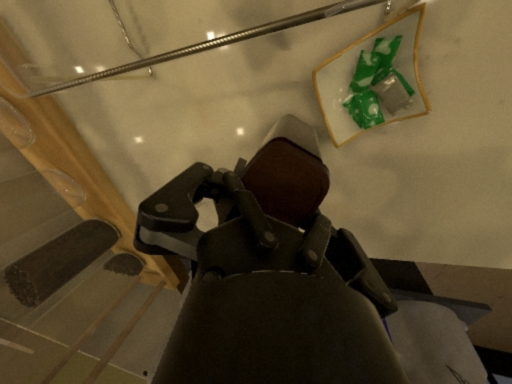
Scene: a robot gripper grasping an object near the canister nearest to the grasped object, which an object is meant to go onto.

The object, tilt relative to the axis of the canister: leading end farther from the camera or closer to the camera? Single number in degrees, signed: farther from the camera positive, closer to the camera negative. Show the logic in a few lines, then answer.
If it were straight, the object would be seen about 38° from end-on
It's seen about 38° from end-on
Its tail end leans 38 - 38 = 0°
Final answer: 0

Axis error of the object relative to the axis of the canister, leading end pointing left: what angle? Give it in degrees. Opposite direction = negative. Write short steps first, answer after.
Leading end at (272, 197)
10 mm back along its center line: (271, 204)
If it were straight, that would be at (270, 204)
The difference has a component of 1.3 px right
At about 1.17 px/mm, that's 1.3 / 1.17 = 1.1 mm
Its tail end leans asin(1.1 / 10) = 6° that way, so its leading end points left
Final answer: 6
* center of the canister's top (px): (274, 186)
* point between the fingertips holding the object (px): (272, 181)
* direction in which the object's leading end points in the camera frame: [0.12, -0.59, 0.80]
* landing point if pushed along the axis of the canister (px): (275, 186)
